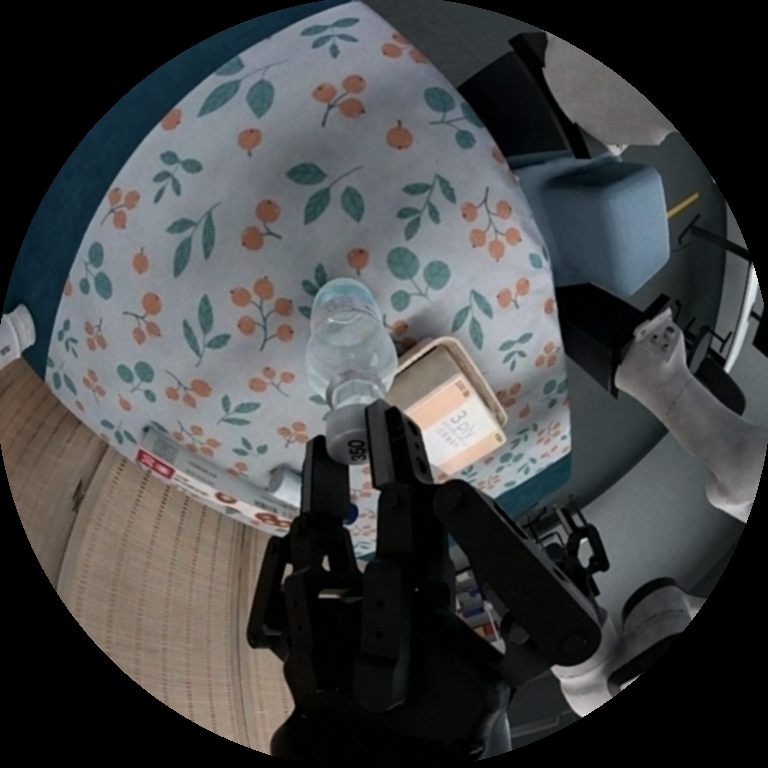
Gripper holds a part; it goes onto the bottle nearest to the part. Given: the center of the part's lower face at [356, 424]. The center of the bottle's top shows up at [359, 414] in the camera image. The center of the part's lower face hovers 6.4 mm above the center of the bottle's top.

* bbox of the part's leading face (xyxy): [325, 403, 388, 441]
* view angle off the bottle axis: 42.8°
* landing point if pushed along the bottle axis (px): [355, 415]
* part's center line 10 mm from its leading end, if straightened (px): [359, 439]
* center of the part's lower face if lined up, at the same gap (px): [360, 423]
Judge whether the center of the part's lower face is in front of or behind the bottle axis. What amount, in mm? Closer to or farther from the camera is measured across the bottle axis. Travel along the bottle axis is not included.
behind, 0.2 mm
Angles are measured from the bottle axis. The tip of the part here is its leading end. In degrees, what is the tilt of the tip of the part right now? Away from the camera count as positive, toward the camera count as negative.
-7.9°
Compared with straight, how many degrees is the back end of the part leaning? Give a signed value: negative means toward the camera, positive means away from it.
+7.9°
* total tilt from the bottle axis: 7.9°
